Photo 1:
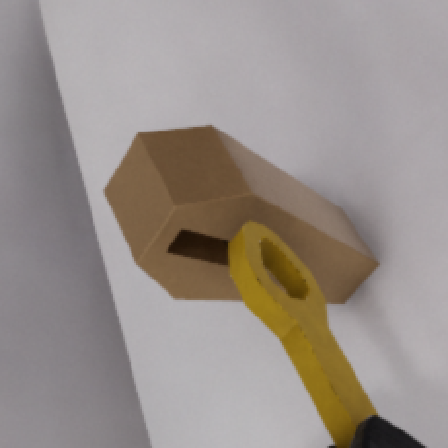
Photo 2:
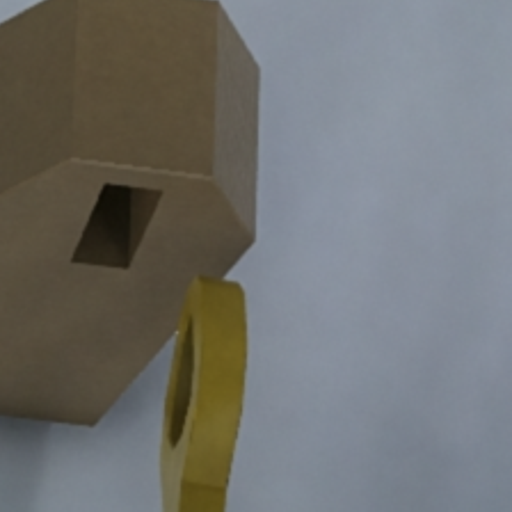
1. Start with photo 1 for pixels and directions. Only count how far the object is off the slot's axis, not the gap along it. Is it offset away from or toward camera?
Toward

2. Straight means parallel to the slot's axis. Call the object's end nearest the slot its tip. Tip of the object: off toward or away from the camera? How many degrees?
Toward, 3°

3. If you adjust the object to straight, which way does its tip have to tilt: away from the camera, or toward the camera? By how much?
Away from the camera, 3 degrees

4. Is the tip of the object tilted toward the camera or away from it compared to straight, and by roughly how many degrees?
Toward the camera, 3°

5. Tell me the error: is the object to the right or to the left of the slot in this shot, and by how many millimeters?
To the right, 13 millimeters

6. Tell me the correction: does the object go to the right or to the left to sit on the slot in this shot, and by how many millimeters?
To the left, 13 millimeters

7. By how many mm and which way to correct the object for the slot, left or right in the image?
13 mm left
